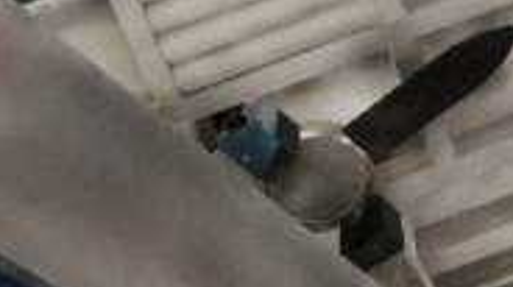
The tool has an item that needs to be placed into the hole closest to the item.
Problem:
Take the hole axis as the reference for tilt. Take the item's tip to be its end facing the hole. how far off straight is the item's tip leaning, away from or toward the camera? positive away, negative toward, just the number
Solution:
-15°

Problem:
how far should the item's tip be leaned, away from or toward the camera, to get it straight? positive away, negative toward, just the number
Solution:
+15°

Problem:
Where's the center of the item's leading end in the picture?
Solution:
(316, 162)

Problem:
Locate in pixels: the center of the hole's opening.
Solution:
(316, 145)

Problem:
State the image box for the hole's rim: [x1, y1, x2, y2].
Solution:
[191, 47, 435, 238]

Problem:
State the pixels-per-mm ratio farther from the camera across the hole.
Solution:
2.9

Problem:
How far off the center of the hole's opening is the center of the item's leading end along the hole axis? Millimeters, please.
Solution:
11 mm

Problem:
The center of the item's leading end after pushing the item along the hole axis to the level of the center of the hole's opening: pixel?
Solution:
(317, 147)
